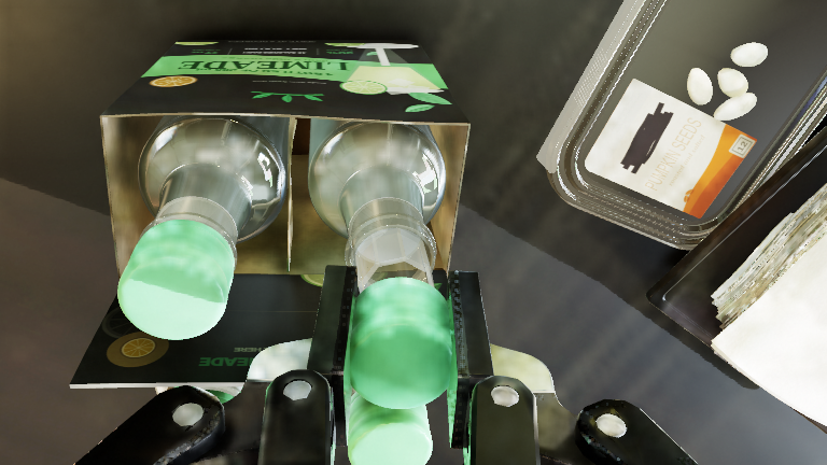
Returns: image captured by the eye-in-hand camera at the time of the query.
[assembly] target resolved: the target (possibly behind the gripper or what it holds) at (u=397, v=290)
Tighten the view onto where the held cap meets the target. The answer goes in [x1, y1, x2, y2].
[280, 200, 480, 400]
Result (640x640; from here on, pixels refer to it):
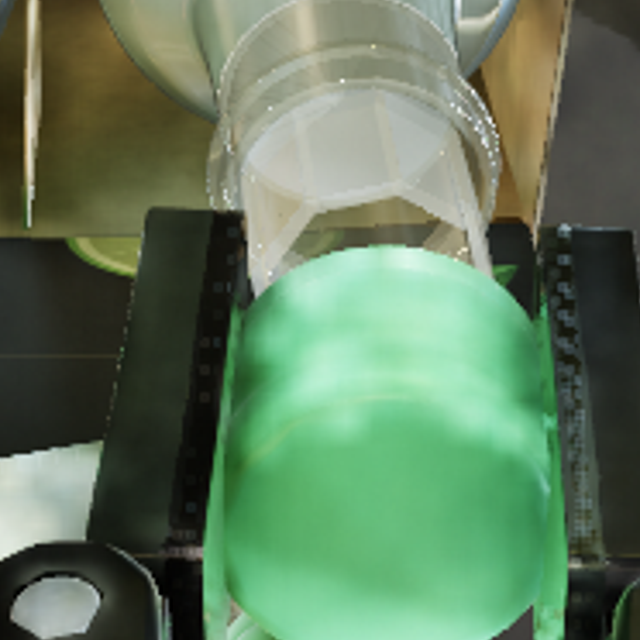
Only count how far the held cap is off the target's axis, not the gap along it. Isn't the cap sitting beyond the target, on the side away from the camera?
Yes
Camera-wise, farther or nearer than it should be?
Farther
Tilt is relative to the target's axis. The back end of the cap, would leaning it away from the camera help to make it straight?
Yes
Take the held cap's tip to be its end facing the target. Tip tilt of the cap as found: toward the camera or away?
As found, the tip is tilted 1.9° away from the camera.
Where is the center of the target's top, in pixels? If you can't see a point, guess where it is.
(375,288)
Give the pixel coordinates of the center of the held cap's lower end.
(384,382)
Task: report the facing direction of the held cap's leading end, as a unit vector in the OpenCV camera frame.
[-0.02, -0.47, 0.88]
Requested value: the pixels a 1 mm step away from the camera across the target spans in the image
10.3
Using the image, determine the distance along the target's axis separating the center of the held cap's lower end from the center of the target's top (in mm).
8.8 mm
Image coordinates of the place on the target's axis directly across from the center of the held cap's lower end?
(387,352)
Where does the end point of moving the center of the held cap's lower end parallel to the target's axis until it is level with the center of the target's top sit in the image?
(373,316)
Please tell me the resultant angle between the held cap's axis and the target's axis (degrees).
6.0°
